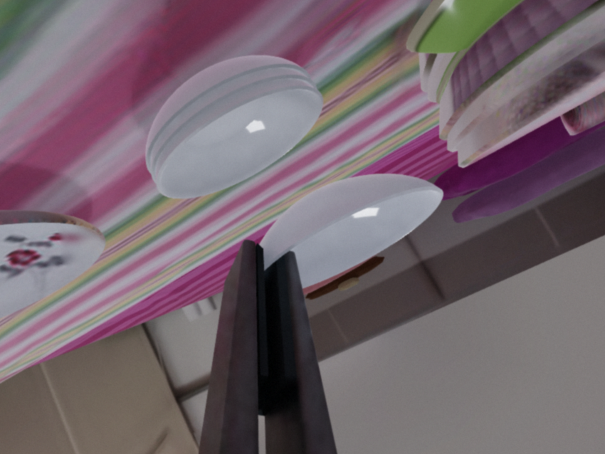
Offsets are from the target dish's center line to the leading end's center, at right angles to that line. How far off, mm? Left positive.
-16.0 mm
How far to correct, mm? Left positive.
16.0 mm
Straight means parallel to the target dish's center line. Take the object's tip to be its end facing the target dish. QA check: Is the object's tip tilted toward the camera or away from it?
The tip is tilted 13° away from the camera.
